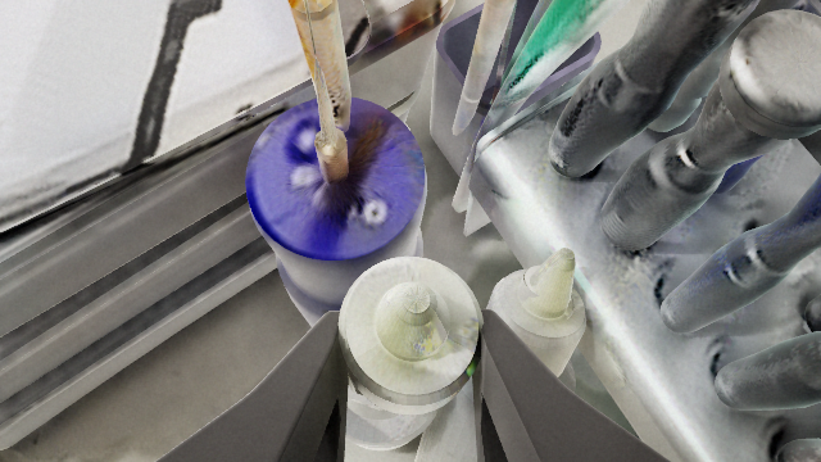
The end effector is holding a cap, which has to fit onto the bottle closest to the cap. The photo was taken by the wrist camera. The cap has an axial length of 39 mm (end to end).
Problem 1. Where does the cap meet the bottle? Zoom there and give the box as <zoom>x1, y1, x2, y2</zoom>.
<zoom>280, 182, 560, 462</zoom>
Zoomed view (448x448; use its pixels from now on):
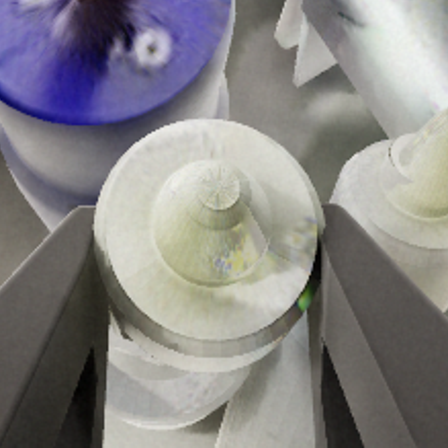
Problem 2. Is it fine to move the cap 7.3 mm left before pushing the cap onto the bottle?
No. Swing the cap's upper end 3 degrees toward the bottom of the picture, pivoting on its leading end. Then make that move, and guide it straight on.
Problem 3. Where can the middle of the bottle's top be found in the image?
(152, 293)
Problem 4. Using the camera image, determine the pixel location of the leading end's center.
(203, 269)
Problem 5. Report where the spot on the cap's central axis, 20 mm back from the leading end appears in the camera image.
(205, 232)
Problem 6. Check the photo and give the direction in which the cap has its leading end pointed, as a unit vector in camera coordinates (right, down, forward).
[-0.01, 0.34, 0.94]
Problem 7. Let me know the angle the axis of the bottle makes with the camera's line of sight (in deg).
6
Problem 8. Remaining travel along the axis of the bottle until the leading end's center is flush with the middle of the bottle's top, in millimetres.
Unclear when looking along the axis: roughly 20 to 37 mm. A look from the side would settle it.
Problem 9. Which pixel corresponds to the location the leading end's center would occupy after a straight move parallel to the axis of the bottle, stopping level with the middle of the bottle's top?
(204, 298)
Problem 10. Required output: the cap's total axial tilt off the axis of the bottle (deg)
3
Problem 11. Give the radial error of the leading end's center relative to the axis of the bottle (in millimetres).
7.3
